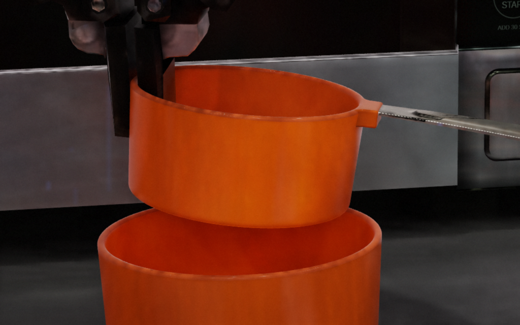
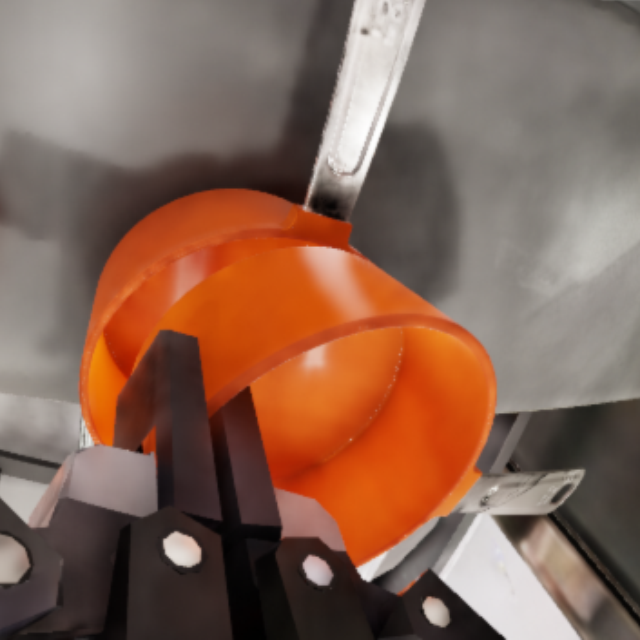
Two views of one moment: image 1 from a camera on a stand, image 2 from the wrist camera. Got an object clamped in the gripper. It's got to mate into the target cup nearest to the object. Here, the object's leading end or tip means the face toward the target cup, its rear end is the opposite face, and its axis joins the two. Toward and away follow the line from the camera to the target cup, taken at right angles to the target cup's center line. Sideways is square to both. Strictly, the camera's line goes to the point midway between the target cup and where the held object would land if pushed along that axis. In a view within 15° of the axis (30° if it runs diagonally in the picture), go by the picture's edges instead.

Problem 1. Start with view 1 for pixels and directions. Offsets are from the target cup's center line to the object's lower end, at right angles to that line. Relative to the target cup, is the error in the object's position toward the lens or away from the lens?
Away from the lens
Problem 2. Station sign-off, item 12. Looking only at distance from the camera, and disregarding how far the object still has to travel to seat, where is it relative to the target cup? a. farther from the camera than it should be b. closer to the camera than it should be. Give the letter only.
a
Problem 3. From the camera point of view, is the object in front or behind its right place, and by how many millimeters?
Behind, 10 mm
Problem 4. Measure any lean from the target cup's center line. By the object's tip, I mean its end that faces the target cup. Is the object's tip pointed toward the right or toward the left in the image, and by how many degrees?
Toward the left, 7°
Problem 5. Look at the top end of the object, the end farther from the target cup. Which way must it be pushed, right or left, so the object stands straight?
Left
